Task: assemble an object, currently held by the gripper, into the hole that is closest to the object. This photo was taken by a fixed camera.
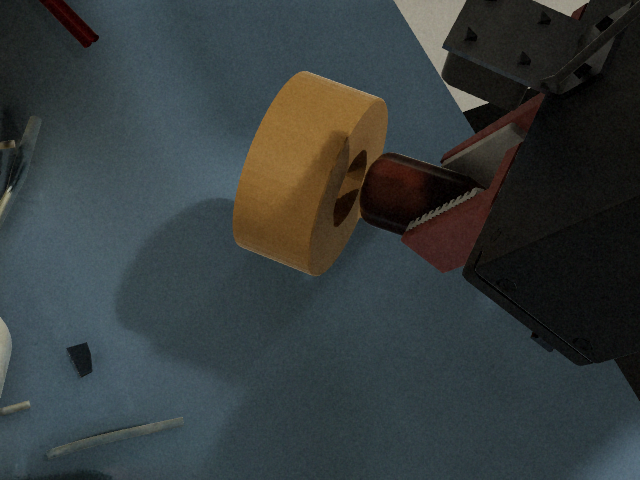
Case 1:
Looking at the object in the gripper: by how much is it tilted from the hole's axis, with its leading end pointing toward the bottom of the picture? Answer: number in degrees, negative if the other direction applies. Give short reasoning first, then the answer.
Leading end at [368, 184]
20 mm back along its center line: [422, 202]
If it were straight, that would be at [422, 205]
The difference has a component of 2.6 px toward the top of the picture
At about 2.96 px/mm, that's 2.6 / 2.96 = 0.9 mm
Its rear end leans asin(0.9 / 20) = 3° that way, so its leading end points toward the bottom of the picture
Answer: 3
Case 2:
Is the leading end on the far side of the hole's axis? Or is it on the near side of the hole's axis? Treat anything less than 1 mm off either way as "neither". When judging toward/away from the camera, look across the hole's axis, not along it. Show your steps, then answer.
Leading end at [368, 184], hole at [350, 188]
Gap along the axis ≈ 6.6 mm
Pushed straight in, it lands at [351, 177]
Its miss has a component of 2.7 px to the near side
Scale that way ≈ 0.66 px/mm
Offset = 2.7 / 0.66 = 4.1 mm
Answer: near side
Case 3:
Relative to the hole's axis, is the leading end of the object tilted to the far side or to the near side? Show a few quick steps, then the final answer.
Leading end at [368, 184]
20 mm back along its center line: [422, 202]
If it were straight, that would be at [422, 205]
The difference has a component of 0.6 px to the near side
At about 0.52 px/mm, that's 0.6 / 0.52 = 1.2 mm
Its rear end leans asin(1.2 / 20) = 3° that way, so its leading end points to the far side
Answer: far side
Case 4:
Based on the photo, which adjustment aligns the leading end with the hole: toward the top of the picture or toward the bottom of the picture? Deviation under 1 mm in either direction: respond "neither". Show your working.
Leading end at [368, 184], hole at [350, 188]
Gap along the axis ≈ 6.6 mm
Pushed straight in, it lands at [351, 177]
Its miss has a component of 10.4 px toward the top of the picture
Scale that way ≈ 2.9 px/mm
Offset = 10.4 / 2.9 = 3.6 mm
Answer: down
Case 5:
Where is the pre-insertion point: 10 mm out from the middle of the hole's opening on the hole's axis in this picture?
[376, 198]
